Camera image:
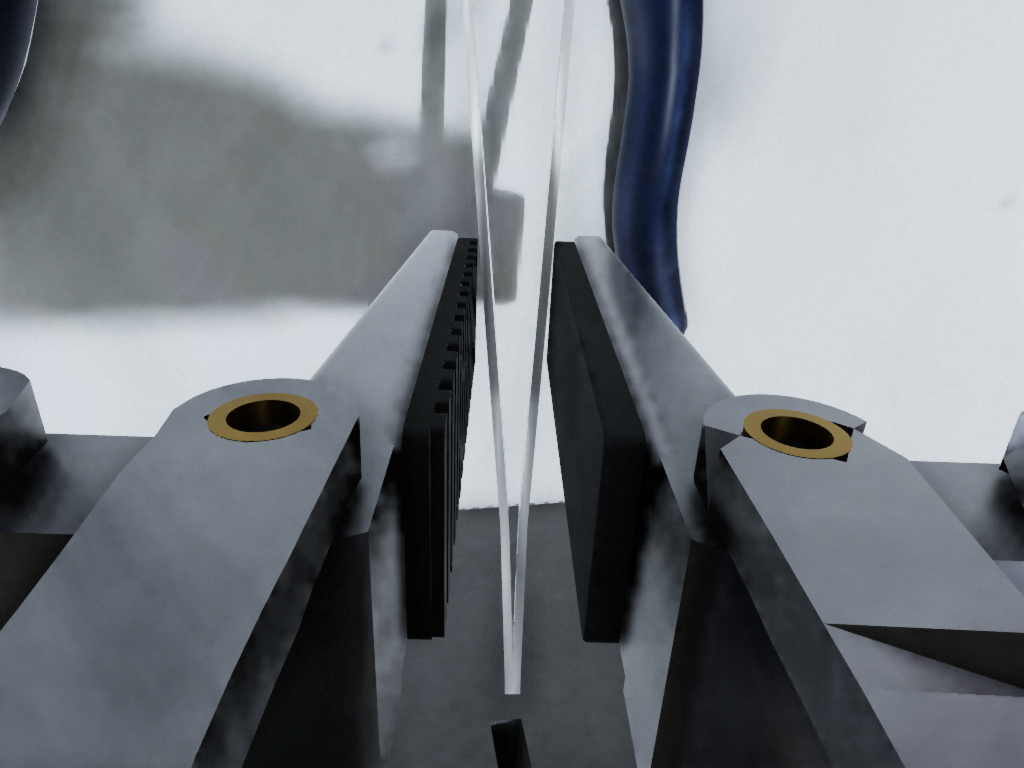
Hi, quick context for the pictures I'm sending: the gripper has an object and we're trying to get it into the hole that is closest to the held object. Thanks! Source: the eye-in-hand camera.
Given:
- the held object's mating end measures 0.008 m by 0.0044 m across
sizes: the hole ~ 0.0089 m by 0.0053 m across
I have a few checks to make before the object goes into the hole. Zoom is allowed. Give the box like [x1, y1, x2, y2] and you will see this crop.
[330, 468, 630, 768]
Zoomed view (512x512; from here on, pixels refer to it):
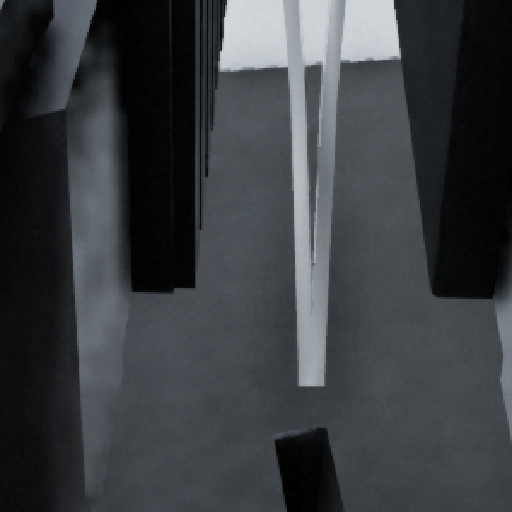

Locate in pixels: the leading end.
(311, 368)

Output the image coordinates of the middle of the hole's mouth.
(307, 471)

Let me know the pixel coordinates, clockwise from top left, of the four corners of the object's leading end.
(299, 348), (324, 348), (324, 388), (298, 388)

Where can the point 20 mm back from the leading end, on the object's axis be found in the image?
(312, 181)

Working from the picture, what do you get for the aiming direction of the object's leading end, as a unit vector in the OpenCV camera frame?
[-0.01, 0.99, 0.17]

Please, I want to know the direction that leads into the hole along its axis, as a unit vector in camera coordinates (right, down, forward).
[-0.06, 0.87, 0.50]

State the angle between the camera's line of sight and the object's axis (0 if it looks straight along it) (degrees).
57

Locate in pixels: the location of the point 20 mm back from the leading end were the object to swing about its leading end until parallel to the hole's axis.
(325, 226)

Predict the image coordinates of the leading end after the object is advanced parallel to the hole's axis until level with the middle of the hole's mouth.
(309, 388)

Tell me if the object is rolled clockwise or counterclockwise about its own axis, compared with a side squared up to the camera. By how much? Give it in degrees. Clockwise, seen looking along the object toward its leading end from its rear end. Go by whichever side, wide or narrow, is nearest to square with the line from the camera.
0°

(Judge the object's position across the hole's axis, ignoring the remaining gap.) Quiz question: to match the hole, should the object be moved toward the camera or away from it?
Toward it

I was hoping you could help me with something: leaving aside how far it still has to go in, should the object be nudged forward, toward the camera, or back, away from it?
forward

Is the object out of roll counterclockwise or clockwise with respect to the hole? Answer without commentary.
clockwise

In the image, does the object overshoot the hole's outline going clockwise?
Yes.

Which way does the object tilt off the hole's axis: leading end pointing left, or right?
right

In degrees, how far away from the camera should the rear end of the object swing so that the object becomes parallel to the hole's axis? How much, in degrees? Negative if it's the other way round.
-20

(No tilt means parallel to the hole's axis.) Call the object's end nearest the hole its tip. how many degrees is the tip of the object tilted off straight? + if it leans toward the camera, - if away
+20°
